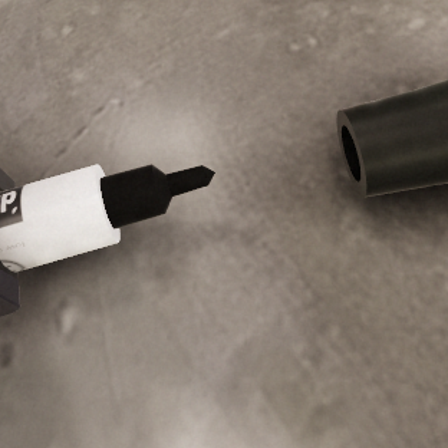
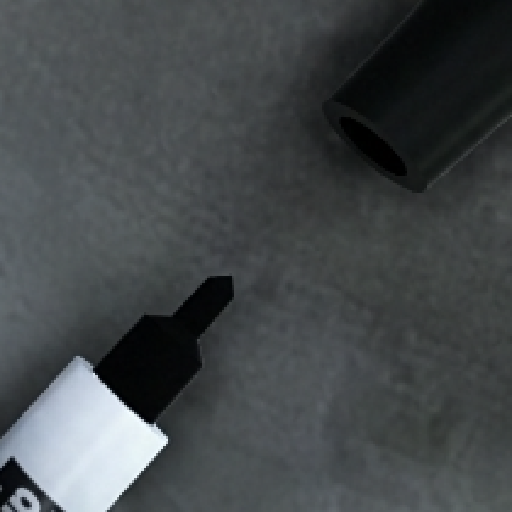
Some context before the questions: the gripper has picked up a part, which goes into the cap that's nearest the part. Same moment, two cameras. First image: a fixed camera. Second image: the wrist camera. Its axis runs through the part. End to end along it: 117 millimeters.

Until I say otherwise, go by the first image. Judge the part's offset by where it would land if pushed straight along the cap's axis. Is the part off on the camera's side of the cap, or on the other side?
the camera's side
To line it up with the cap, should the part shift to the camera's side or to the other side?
the other side
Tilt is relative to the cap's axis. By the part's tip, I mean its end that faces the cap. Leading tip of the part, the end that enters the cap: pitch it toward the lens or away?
Toward the lens
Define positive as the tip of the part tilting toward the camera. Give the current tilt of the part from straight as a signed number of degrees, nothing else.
-3
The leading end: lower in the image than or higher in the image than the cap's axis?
higher
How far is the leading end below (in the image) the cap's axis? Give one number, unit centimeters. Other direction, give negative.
-0.19
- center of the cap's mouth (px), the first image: (350, 153)
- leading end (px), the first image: (215, 172)
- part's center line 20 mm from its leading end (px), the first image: (113, 201)
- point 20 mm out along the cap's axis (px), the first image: (242, 177)
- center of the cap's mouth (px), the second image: (372, 146)
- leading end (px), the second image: (232, 275)
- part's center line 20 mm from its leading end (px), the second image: (127, 391)
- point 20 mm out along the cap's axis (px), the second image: (259, 253)
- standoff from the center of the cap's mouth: 2.47 cm
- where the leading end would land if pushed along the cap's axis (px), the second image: (374, 141)
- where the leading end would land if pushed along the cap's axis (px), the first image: (349, 142)
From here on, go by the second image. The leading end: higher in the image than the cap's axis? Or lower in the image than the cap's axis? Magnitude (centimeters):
higher, 0.03 cm
